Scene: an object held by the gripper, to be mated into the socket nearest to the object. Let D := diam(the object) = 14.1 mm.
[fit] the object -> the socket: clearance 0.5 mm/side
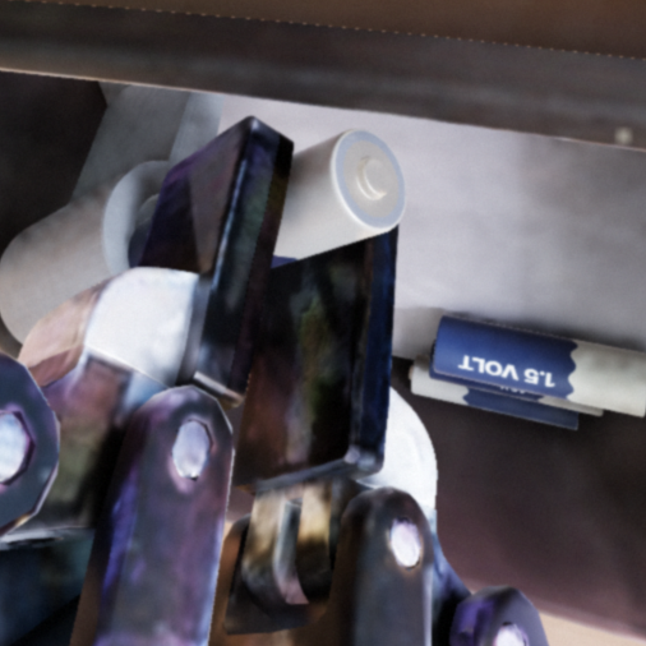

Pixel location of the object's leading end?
[162, 257]
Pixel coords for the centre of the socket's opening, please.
[172, 235]
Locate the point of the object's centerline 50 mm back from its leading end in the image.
[375, 176]
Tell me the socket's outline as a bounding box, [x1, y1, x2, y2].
[134, 192, 208, 279]
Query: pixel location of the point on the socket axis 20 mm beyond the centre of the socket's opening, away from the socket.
[242, 203]
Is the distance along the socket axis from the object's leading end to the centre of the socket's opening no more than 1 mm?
yes
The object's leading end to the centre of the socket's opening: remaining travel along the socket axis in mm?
0.9 mm
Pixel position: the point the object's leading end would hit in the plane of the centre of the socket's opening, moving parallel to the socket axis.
[159, 258]
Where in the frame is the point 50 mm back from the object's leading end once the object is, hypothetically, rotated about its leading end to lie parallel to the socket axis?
[371, 168]
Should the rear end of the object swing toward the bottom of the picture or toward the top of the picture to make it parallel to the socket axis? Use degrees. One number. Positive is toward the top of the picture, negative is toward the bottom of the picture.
1
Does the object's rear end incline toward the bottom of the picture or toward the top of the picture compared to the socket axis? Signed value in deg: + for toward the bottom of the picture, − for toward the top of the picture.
1
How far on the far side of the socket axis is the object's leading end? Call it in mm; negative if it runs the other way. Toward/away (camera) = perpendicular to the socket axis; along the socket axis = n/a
-4.1
